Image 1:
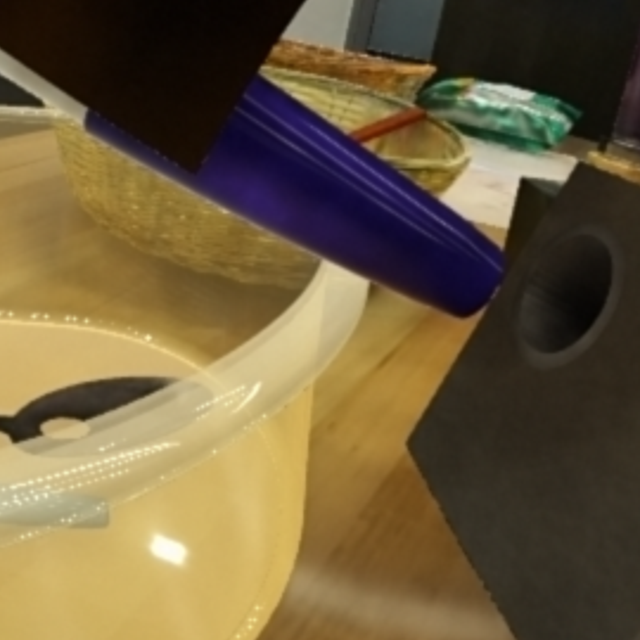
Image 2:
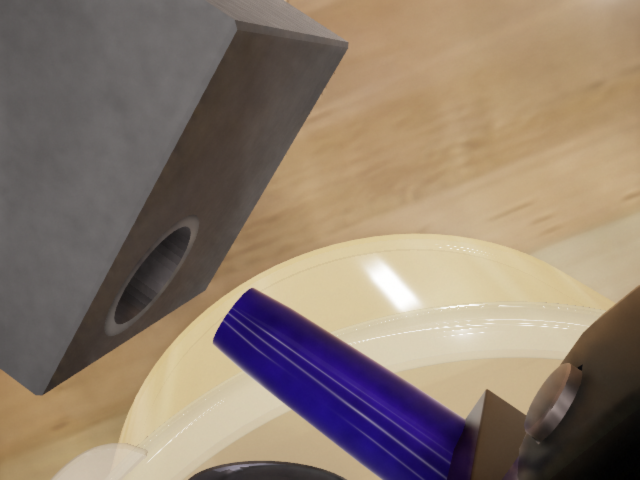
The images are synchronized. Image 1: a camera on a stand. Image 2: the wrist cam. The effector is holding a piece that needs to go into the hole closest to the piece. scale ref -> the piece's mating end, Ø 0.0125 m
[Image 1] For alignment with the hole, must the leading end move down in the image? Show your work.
Leading end at (475, 280), hole at (563, 292)
Gap along the axis ≈ 11.5 mm
Pushed straight in, it lands at (548, 317)
Its miss has a component of 29.4 px down in the image
Scale that way ≈ 8.18 px/mm
Offset = 29.4 / 8.18 = 3.6 mm
Answer: No

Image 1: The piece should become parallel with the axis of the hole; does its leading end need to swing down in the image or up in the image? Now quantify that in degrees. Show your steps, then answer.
Leading end at (475, 280)
20 mm back along its center line: (325, 193)
If it were straight, that would be at (320, 198)
The difference has a component of 6.9 px up in the image
At about 10.19 px/mm, that's 6.9 / 10.19 = 0.7 mm
Its tail end leans asin(0.7 / 20) = 2° that way, so its leading end points down in the image
Answer: Up, 2°

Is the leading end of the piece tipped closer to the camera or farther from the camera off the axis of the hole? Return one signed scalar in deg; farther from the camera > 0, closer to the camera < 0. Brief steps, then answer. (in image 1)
Leading end at (475, 280)
20 mm back along its center line: (325, 193)
If it were straight, that would be at (320, 198)
The difference has a component of 1.4 px closer to the camera
At about 2.4 px/mm, that's 1.4 / 2.4 = 0.6 mm
Its tail end leans asin(0.6 / 20) = 2° that way, so its leading end points farther from the camera
Answer: 2
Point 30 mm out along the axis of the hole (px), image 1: (351, 173)
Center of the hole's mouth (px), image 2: (153, 275)
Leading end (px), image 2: (233, 316)
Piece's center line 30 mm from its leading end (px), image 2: (418, 446)
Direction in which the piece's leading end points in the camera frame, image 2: [-0.82, -0.55, 0.15]
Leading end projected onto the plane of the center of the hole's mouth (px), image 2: (166, 268)
